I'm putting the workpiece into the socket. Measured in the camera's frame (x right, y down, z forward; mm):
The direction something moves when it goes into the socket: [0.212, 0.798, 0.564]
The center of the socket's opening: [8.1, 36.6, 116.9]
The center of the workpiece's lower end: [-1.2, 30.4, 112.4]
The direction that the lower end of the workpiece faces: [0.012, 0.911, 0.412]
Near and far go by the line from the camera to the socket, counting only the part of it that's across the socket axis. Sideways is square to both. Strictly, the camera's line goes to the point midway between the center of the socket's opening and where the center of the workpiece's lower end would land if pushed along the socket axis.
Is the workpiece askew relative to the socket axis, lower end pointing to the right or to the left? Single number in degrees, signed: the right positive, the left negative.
-13
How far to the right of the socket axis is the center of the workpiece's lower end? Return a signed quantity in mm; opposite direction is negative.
-7.4
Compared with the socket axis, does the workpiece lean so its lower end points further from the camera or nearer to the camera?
nearer
